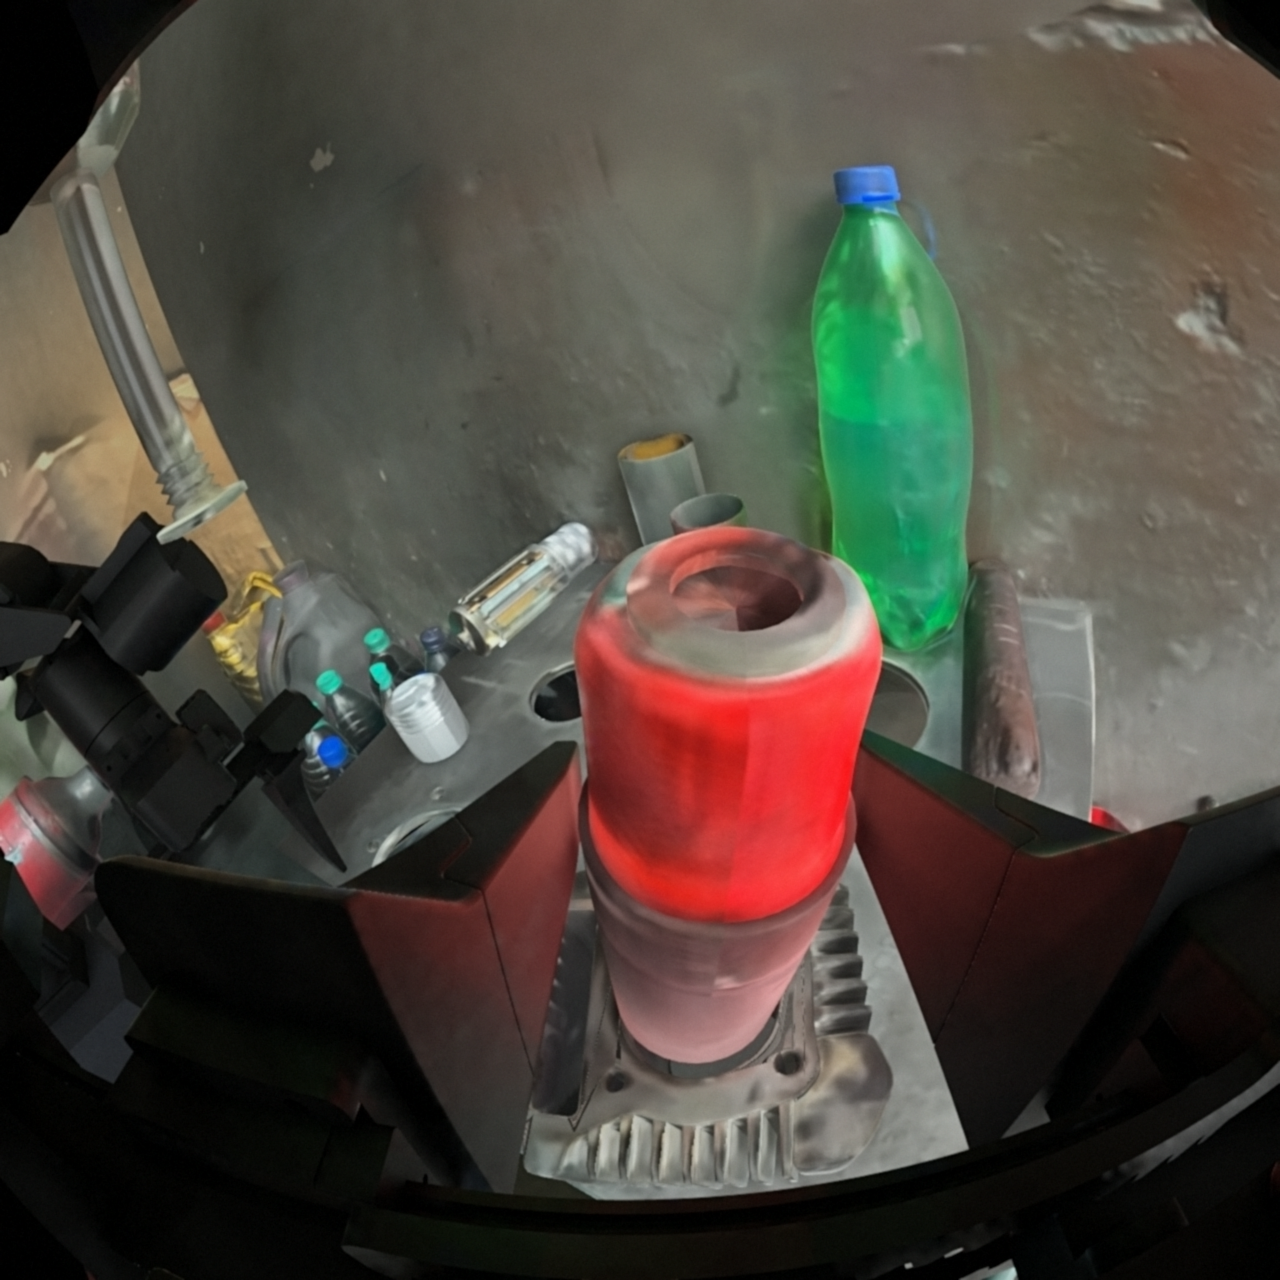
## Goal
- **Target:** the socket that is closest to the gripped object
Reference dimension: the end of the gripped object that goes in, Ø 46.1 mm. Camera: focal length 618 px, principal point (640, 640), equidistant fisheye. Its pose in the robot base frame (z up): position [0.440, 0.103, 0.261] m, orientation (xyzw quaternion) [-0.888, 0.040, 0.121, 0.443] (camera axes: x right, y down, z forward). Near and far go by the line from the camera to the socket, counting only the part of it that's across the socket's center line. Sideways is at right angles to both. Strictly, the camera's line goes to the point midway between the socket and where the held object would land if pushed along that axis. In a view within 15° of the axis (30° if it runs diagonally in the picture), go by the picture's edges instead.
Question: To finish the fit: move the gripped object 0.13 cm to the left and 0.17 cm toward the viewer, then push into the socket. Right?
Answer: Not yet. Tilt the gripped object's rear end 10.5° to the left and 7.4° away from the viewer, pivoting on its lower end. Then make that move, and push it straight in.
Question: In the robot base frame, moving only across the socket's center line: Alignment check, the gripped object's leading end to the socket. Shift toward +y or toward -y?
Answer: -y
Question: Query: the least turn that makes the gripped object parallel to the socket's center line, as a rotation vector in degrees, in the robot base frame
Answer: [-2, -13, 0]
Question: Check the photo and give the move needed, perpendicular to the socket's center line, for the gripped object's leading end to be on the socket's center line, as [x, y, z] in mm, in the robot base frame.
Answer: [-0.5, -2.1, 0.0]
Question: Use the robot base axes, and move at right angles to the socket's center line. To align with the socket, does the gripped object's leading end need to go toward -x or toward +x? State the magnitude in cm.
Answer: 0.05 cm -x
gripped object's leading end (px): (695, 989)
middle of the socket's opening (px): (698, 1004)
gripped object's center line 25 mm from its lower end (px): (699, 960)
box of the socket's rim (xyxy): [621, 936, 777, 1077]
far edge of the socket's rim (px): (665, 945)
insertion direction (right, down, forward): [0.25, 0.78, 0.58]
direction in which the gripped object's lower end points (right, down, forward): [0.03, 0.77, 0.63]
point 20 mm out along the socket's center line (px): (686, 982)
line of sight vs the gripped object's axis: 18.5°
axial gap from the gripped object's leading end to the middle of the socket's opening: 0.81 cm
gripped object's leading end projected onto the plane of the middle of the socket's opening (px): (700, 997)
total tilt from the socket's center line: 12.8°
